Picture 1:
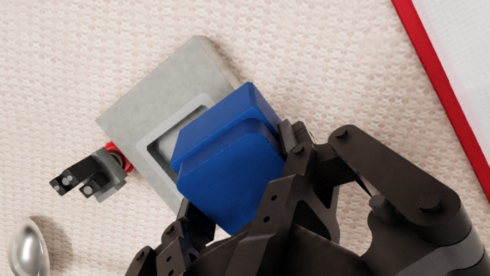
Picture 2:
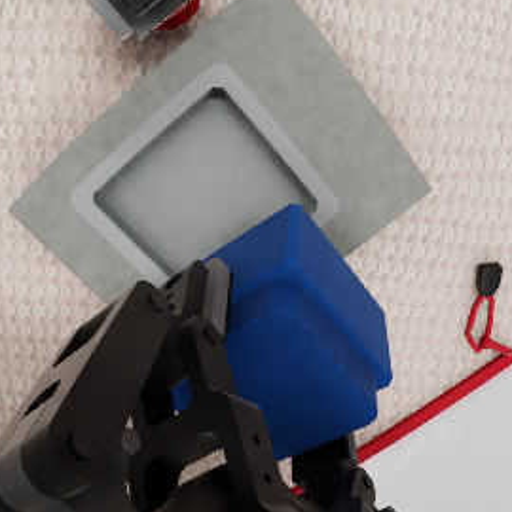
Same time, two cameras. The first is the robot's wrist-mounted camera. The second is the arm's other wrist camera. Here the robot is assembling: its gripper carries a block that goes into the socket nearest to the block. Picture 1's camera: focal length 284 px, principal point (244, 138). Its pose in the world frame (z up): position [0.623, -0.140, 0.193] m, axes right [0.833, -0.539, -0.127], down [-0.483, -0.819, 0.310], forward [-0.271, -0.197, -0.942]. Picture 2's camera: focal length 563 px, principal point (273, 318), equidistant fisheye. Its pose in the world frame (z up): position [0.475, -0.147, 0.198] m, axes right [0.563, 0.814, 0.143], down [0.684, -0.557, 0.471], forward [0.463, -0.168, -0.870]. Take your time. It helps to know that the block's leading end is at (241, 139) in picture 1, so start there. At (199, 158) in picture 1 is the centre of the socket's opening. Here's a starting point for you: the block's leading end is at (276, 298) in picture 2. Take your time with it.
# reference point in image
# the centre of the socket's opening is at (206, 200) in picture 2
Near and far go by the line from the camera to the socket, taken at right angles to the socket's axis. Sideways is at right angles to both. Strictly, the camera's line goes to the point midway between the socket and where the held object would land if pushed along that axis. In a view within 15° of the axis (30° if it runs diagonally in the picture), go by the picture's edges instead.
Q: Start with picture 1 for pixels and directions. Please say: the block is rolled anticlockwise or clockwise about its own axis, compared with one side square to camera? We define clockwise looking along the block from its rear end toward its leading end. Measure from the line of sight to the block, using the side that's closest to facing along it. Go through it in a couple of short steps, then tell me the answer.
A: Across its leading end, its midline runs from (207, 161) to (277, 115)
Square to the camera, that would run from (197, 142) to (284, 136)
So it's rolled about 33° anticlockwise
=> Anticlockwise

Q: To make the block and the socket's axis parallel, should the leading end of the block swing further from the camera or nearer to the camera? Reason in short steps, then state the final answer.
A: Leading end at (241, 139)
50 mm back along its center line: (244, 188)
If it were straight, that would be at (227, 169)
The difference has a component of 8.8 px further from the camera
At about 1.74 px/mm, that's 8.8 / 1.74 = 5.1 mm
Its rear end leans asin(5.1 / 50) = 6° that way, so its leading end points nearer to the camera
=> Further

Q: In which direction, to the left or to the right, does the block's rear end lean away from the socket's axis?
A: Right

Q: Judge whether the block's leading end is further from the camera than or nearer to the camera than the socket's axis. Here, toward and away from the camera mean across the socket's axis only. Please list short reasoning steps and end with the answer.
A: Picture 1: leading end at (241, 139), socket at (199, 158)
Picture 2: leading end at (276, 298), socket at (206, 200)
Let g be the gap along the axis, d the offset away from picture 1's camera, and s the offset to the right in picture 1
s ≈ 18.4 mm
In picture 1 it looks -27.0 mm out along the axis: 0.46 g + 0.88 d - 0.08 s = -27.0
In picture 2 it looks 39.4 mm out along the axis: 0.28 g - 0.53 d + 0.8 s = 39.4
Solving: g = 16.7 mm, d = -37.7 mm
=> Nearer
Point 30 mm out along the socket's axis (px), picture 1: (186, 175)
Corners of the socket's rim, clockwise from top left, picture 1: (144, 147), (203, 102), (255, 170), (195, 207)
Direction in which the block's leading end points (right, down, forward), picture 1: [-0.05, -0.51, 0.86]
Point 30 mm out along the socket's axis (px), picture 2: (209, 226)
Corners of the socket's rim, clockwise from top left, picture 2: (88, 198), (218, 82), (321, 206), (197, 306)
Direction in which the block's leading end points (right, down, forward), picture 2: [0.08, -0.62, 0.78]
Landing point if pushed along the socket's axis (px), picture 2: (270, 280)
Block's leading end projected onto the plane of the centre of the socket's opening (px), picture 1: (244, 131)
